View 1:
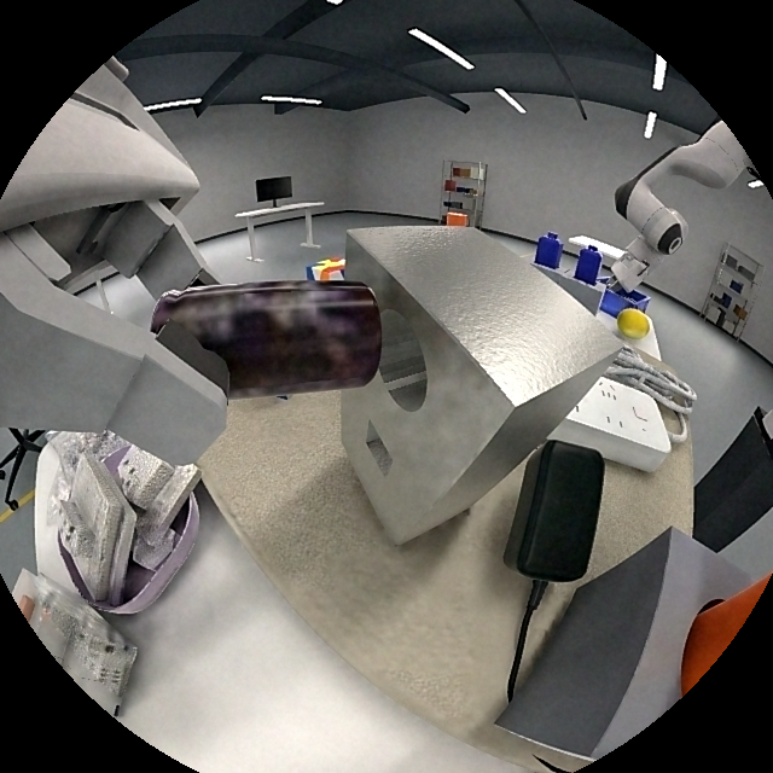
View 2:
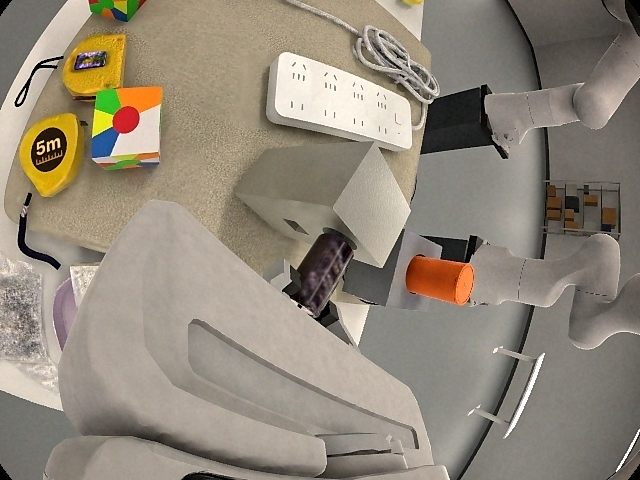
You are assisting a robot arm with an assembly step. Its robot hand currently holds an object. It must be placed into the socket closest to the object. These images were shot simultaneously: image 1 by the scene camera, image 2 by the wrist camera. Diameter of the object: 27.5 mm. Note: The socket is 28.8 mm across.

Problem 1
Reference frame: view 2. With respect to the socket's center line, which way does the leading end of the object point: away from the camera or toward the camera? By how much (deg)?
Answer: away, 11°

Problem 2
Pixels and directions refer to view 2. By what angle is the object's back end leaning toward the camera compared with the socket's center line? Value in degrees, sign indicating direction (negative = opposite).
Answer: 11

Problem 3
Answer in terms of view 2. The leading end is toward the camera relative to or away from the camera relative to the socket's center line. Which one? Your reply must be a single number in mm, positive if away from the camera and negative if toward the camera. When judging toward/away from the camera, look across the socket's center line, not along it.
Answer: -9.4

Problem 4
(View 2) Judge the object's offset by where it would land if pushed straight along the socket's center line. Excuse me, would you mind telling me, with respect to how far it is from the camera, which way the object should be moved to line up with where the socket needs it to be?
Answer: Farther from the camera
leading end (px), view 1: (363, 333)
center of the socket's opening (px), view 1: (397, 361)
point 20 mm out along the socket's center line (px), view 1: (327, 381)
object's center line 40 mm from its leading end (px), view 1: (205, 344)
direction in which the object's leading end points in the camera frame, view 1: [0.92, -0.09, 0.39]
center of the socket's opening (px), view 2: (339, 238)
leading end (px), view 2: (336, 245)
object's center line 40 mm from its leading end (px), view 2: (306, 294)
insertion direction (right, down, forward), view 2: [0.51, -0.82, 0.25]
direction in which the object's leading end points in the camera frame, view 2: [0.50, -0.76, 0.42]
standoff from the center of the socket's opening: 7.6 mm
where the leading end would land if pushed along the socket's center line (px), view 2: (342, 236)
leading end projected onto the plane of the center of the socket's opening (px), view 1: (389, 328)
